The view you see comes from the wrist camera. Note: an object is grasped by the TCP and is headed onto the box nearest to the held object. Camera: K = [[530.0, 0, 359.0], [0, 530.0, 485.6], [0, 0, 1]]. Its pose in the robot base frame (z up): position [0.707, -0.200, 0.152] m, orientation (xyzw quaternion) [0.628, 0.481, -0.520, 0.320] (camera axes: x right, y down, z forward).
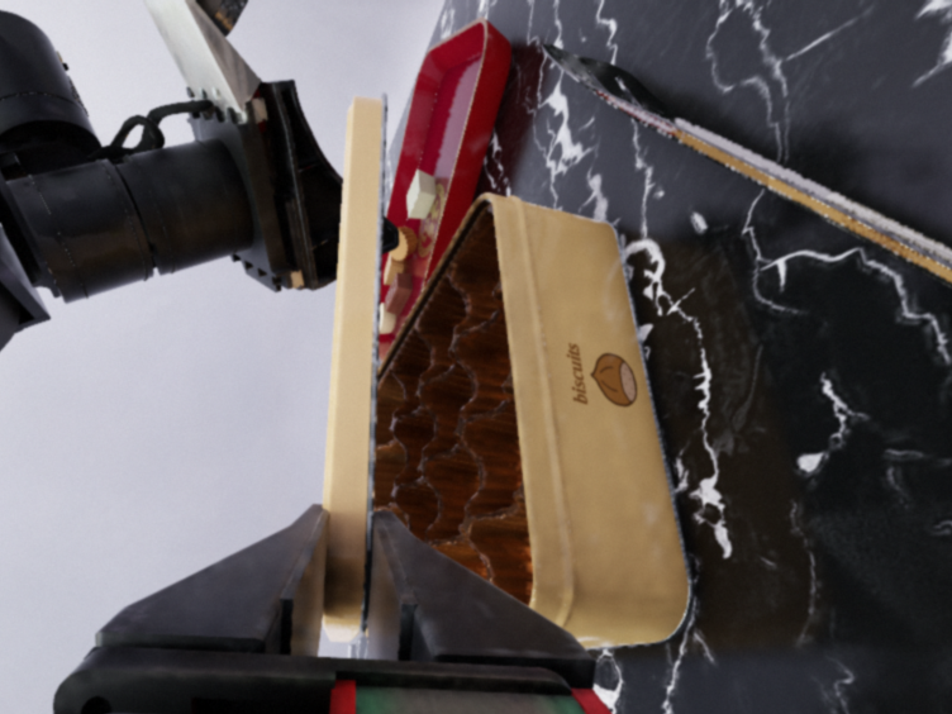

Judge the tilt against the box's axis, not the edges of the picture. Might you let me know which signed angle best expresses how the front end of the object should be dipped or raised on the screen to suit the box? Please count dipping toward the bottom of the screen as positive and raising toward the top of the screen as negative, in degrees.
+4°
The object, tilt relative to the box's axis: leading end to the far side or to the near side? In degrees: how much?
Near side, 13°
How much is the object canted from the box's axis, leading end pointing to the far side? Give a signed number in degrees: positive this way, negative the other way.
-13
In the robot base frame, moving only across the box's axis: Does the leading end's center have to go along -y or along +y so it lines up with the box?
-y
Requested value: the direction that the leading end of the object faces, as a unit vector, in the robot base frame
[0.04, 0.23, -0.97]
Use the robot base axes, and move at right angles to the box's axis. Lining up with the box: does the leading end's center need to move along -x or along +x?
+x
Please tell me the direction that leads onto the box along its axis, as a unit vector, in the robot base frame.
[0.00, 0.00, -1.00]
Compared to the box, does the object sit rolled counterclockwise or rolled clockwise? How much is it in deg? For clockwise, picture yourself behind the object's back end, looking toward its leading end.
Clockwise, 3°
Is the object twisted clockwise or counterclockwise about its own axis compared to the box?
Clockwise
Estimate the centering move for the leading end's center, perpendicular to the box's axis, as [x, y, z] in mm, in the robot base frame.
[2.8, -22.2, 0.0]
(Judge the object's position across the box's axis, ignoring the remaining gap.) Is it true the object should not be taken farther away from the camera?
No
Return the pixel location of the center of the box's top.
[416, 459]
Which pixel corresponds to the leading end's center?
[365, 426]
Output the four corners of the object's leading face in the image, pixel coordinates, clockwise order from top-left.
[391, 51], [370, 639], [350, 646], [364, 355]
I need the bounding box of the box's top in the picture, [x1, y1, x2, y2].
[365, 166, 545, 658]
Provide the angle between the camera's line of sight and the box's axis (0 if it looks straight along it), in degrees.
70°
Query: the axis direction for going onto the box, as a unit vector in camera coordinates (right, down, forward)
[0.96, 0.10, 0.25]
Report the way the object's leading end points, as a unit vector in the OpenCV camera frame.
[1.00, 0.05, 0.02]
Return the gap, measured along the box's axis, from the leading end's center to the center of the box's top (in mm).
33.2 mm
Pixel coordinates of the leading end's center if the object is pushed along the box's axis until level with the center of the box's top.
[434, 435]
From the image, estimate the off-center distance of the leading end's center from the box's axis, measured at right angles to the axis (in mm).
22.4 mm
